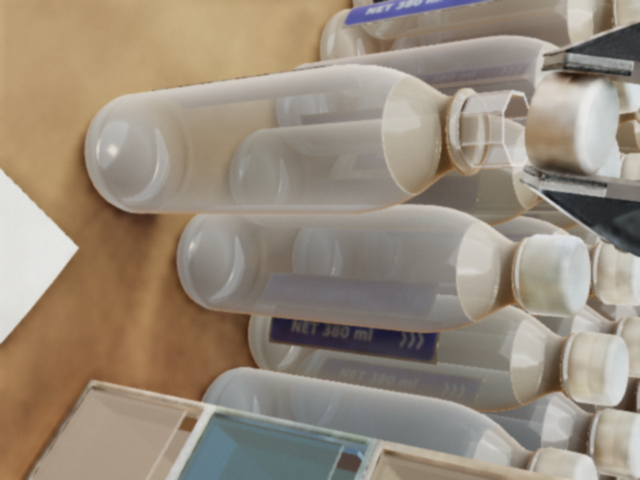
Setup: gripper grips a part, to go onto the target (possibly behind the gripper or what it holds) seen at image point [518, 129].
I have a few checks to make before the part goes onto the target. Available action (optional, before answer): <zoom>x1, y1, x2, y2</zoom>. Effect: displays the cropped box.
<zoom>440, 40, 630, 230</zoom>
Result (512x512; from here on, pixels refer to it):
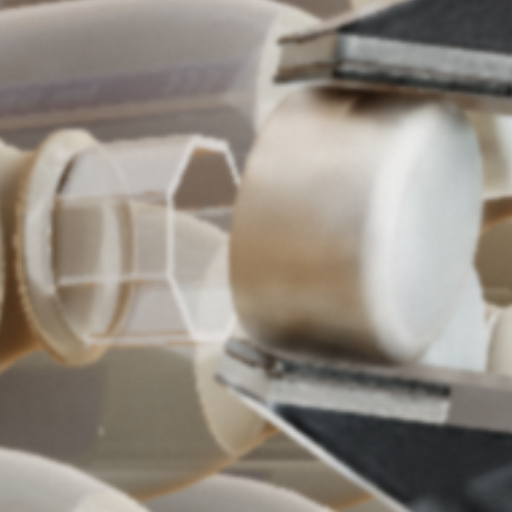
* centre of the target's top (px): (210, 240)
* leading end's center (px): (289, 218)
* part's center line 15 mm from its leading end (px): (410, 234)
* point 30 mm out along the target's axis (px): (460, 223)
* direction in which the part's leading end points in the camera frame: [-0.75, -0.22, 0.62]
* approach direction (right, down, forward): [-0.80, -0.02, 0.60]
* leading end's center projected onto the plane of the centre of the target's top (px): (220, 223)
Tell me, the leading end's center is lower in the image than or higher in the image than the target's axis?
higher
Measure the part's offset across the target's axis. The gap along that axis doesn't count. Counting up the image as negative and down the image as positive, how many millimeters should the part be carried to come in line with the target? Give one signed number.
+2 mm
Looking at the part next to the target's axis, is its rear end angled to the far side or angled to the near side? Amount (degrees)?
near side, 4°
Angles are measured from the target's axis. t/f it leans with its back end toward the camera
true
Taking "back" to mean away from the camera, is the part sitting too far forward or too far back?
too far back
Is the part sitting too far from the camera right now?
Yes
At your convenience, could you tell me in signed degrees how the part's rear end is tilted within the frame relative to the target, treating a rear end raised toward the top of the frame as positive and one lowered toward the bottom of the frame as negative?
-11°
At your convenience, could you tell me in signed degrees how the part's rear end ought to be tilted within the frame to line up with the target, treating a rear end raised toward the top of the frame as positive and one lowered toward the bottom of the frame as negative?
+11°
